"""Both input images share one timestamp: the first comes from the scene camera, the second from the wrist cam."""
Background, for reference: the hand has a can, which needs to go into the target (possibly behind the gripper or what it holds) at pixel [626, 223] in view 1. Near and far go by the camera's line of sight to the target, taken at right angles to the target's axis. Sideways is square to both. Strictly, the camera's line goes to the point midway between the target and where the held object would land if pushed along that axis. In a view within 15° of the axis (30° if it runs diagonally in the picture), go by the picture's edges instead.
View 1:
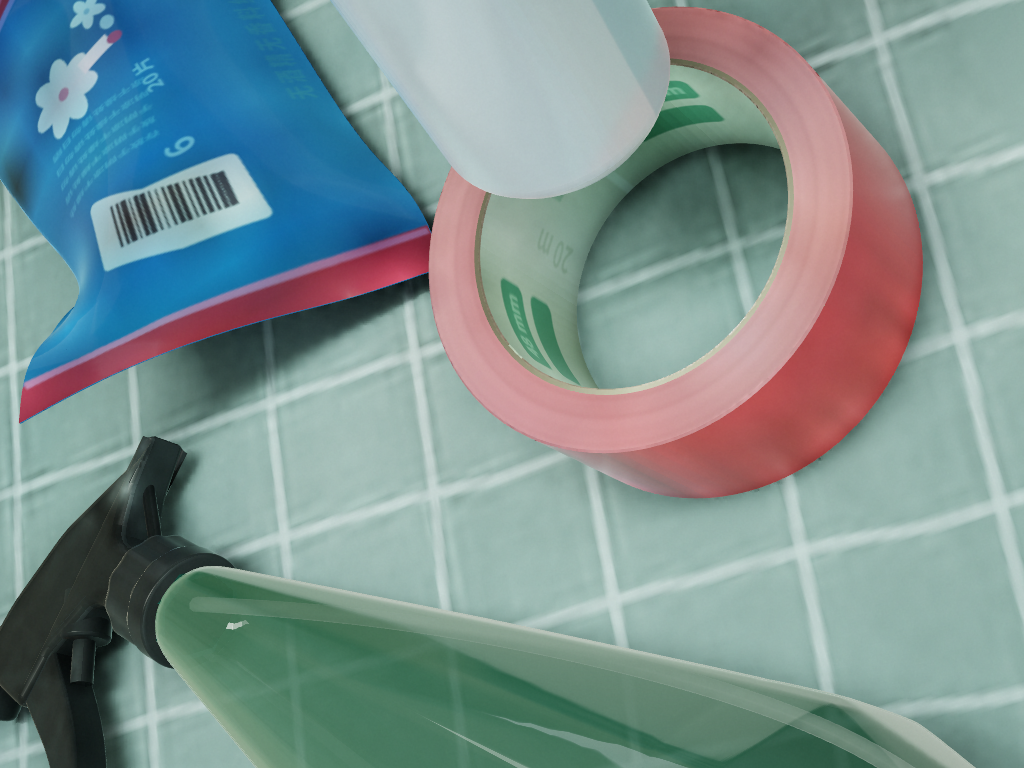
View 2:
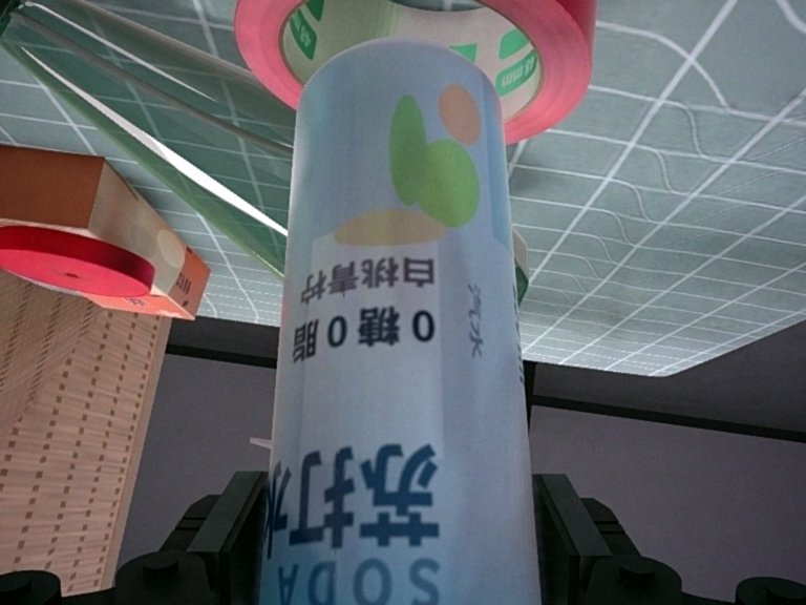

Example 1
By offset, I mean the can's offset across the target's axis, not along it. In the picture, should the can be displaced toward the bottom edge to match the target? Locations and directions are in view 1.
Yes
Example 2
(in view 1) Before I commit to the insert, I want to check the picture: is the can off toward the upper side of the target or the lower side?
It's off toward the upper side in the picture.
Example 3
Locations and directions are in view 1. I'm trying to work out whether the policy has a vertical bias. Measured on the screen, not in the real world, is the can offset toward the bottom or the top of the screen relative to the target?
Top
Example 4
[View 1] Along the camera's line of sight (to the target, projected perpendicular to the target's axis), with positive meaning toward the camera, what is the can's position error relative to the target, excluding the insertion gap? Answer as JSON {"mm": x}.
{"mm": -15.6}
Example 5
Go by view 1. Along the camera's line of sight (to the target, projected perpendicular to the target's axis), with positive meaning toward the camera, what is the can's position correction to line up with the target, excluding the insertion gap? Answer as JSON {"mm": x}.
{"mm": 15.6}
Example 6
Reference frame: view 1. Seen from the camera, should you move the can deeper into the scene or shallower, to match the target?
Shallower
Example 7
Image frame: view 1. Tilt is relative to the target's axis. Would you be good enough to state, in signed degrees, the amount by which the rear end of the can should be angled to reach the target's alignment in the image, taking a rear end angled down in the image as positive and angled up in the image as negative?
+13°
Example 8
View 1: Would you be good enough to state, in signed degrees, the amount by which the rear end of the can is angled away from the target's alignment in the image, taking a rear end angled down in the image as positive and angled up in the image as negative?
-13°
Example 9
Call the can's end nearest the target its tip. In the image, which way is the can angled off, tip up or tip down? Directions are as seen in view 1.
Tip down
